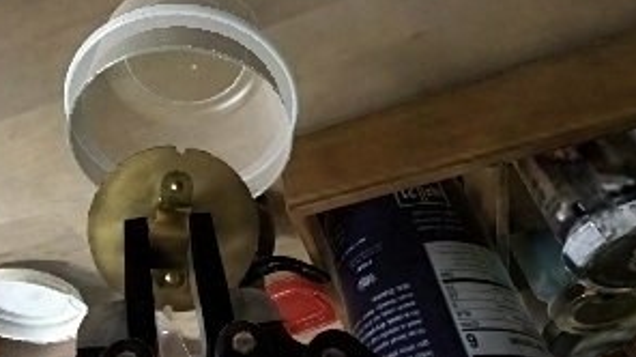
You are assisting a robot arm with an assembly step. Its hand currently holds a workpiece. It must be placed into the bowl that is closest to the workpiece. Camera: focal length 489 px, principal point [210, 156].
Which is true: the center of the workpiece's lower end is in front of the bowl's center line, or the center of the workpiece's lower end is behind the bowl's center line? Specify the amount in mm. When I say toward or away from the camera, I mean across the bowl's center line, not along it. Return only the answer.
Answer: 10.5 mm behind
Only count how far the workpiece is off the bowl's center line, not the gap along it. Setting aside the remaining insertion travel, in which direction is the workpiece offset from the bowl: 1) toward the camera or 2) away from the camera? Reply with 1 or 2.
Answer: 2
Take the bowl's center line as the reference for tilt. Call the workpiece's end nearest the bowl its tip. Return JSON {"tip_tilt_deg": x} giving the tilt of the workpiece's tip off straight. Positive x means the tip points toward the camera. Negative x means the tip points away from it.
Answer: {"tip_tilt_deg": -37}
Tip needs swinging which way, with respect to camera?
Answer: Toward the camera.
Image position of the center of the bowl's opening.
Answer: [180, 145]
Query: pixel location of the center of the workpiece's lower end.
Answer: [173, 229]
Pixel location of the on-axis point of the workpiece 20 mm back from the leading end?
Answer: [171, 246]
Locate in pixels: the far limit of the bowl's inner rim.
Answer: [176, 216]
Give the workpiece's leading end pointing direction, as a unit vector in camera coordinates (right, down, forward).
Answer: [-0.04, -0.11, 0.99]
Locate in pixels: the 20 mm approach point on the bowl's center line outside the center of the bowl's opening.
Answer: [178, 183]
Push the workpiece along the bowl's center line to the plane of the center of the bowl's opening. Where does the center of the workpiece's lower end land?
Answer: [177, 165]
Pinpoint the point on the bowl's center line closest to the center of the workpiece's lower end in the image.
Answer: [176, 210]
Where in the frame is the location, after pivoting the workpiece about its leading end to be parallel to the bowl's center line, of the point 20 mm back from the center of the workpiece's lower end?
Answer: [170, 279]
